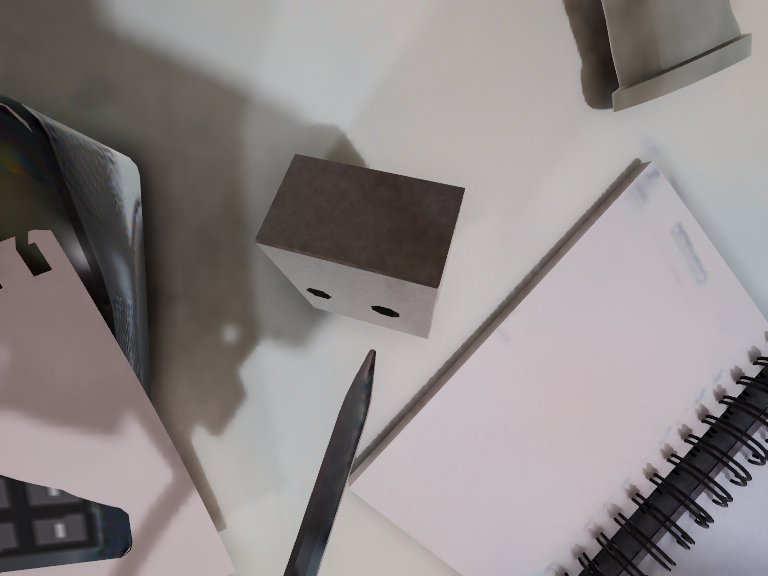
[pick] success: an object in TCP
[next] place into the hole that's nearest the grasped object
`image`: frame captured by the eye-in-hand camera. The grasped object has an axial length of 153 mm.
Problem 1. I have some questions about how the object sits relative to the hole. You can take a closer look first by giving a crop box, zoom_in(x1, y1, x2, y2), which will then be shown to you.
zoom_in(270, 250, 470, 450)
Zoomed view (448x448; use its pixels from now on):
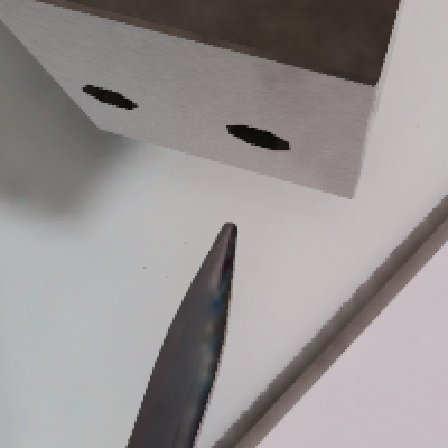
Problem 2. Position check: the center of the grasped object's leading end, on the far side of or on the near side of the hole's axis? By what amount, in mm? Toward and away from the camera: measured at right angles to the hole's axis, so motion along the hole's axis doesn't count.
4 mm to the near side
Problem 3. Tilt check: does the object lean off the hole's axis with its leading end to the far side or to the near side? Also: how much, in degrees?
2° to the near side
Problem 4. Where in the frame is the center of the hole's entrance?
(258, 138)
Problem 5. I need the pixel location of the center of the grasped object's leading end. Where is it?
(232, 222)
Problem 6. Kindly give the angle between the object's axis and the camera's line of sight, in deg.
84
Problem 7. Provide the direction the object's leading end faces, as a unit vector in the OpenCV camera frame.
[0.29, -0.92, 0.27]
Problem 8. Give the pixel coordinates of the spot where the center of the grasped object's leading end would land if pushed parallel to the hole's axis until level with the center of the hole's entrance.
(260, 131)
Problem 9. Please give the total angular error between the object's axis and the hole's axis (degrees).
2
